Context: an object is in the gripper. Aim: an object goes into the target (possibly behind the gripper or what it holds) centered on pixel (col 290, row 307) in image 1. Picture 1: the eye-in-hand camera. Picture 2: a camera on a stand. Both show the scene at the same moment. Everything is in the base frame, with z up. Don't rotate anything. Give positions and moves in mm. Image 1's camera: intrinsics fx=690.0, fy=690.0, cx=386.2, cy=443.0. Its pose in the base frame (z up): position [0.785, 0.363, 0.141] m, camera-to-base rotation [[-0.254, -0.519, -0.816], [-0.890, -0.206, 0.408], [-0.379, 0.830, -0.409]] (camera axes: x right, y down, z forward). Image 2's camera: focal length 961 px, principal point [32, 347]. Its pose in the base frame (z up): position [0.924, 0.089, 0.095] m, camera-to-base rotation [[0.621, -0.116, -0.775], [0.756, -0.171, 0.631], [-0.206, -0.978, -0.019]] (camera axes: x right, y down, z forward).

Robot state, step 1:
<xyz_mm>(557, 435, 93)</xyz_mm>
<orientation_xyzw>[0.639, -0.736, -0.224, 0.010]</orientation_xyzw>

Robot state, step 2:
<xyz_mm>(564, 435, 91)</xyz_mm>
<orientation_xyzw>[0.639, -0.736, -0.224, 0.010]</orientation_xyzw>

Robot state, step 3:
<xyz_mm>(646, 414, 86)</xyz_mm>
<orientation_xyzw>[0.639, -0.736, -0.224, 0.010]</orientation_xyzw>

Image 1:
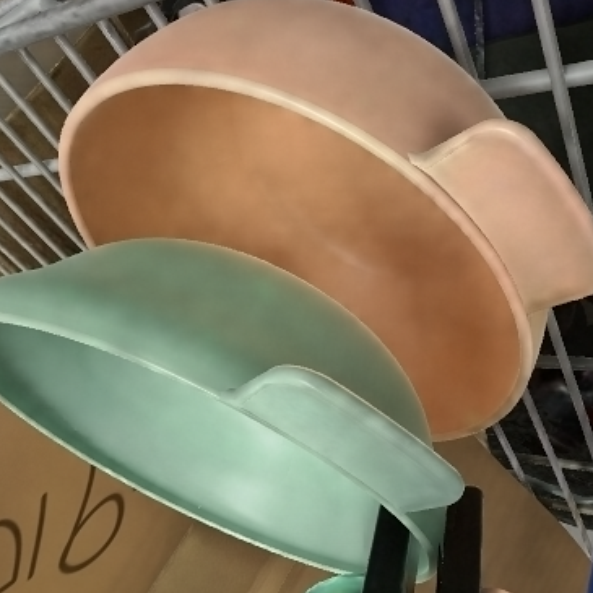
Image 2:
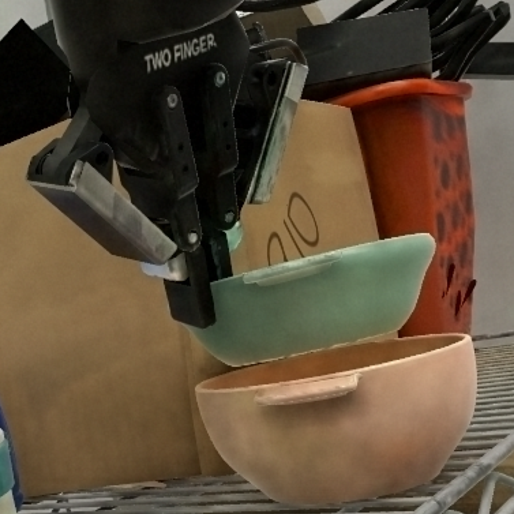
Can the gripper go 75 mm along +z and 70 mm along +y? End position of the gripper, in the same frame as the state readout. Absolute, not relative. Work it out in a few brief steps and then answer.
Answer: Now at (646, 414, 86)
Move by (0, 70, 75)
x: 646 + 0 = 646
y: 414 + 70 = 484
z: 86 + 75 = 161
Final answer: (646, 484, 161)
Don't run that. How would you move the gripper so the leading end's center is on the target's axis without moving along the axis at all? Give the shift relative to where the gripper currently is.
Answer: (10, -7, 0)
